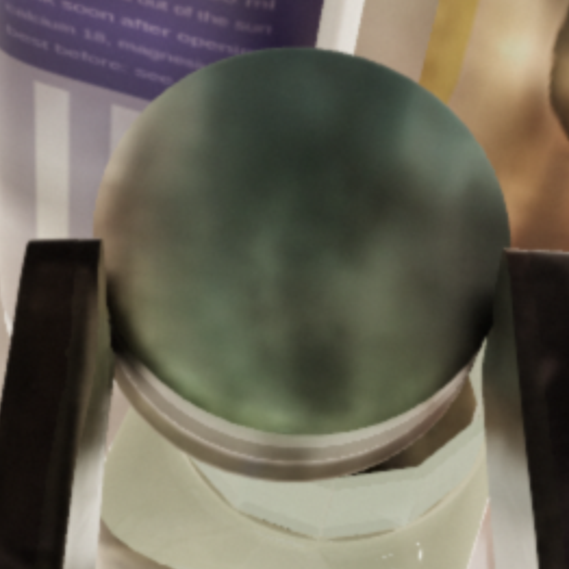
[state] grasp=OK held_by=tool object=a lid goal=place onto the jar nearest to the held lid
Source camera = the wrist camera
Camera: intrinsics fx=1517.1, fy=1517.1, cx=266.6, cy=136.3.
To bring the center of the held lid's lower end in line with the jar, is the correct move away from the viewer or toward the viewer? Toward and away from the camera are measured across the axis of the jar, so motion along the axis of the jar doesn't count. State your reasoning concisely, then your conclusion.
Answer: Lower end at [289, 285], jar at [340, 333]
Gap along the axis ≈ 6.4 mm
Pushed straight on, it lands at [284, 316]
Its miss has a component of 5.7 px away from the viewer
Scale that way ≈ 7.36 px/mm
Offset = 5.7 / 7.36 = 0.8 mm
=> toward
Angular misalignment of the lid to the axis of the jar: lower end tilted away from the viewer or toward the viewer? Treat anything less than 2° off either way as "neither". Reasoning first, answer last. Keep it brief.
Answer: Lower end at [289, 285]
10 mm back along its center line: [296, 249]
If it were straight, that would be at [298, 233]
The difference has a component of 14.8 px toward the viewer
At about 7.63 px/mm, that's 14.8 / 7.63 = 1.9 mm
Its tail end leans asin(1.9 / 10) = 11° that way, so its lower end points away from the viewer
=> away
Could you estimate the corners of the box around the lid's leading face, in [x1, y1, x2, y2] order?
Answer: [93, 110, 485, 483]
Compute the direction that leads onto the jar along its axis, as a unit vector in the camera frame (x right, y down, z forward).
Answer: [-0.08, 0.63, 0.77]
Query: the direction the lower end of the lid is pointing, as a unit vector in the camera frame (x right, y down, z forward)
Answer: [-0.06, 0.47, 0.88]
